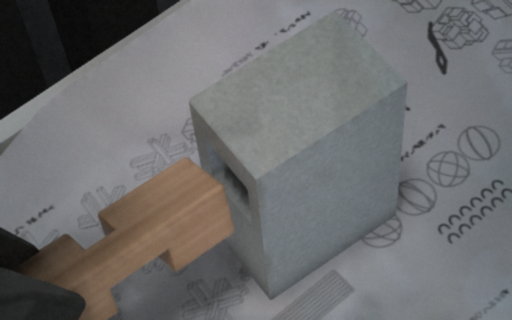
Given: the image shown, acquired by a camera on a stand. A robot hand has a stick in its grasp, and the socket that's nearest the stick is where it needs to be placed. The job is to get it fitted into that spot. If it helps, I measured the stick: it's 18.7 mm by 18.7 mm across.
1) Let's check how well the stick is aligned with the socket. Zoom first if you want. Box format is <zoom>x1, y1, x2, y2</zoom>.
<zoom>0, 10, 310, 320</zoom>
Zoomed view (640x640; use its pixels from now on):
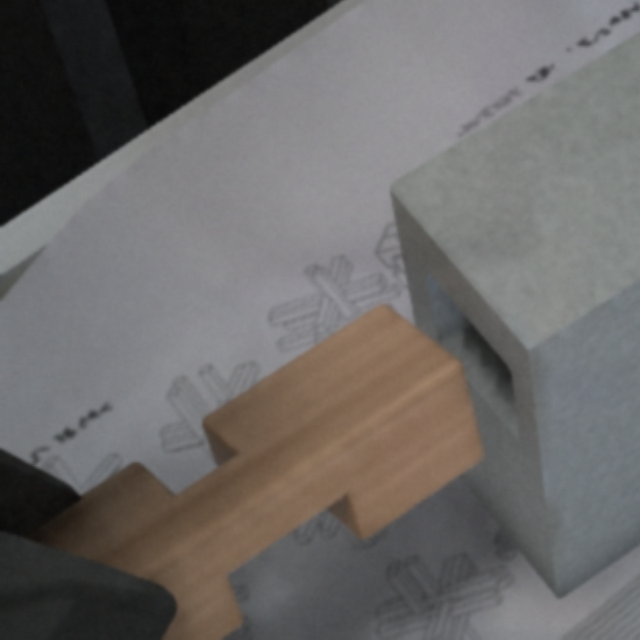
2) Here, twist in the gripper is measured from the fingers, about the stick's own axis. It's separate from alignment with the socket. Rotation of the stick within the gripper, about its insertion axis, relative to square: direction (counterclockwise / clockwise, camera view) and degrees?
counterclockwise, 15.1°
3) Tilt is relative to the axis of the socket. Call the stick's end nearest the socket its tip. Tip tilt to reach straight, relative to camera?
7.3° toward the camera.
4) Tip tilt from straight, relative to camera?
7.3° away from the camera.
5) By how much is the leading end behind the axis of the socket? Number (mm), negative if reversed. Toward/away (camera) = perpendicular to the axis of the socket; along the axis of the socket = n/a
-2
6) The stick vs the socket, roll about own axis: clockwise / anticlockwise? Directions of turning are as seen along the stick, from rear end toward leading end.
anticlockwise
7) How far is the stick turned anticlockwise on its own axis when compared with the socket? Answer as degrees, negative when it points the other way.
16.0
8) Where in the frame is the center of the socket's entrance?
x=473, y=357
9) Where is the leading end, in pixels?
x=436, y=378
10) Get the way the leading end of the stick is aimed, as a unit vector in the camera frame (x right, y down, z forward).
[0.77, -0.51, 0.39]
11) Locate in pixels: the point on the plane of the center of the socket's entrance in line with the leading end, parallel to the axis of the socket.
x=474, y=353
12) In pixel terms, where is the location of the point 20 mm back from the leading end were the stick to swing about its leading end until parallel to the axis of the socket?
x=313, y=457
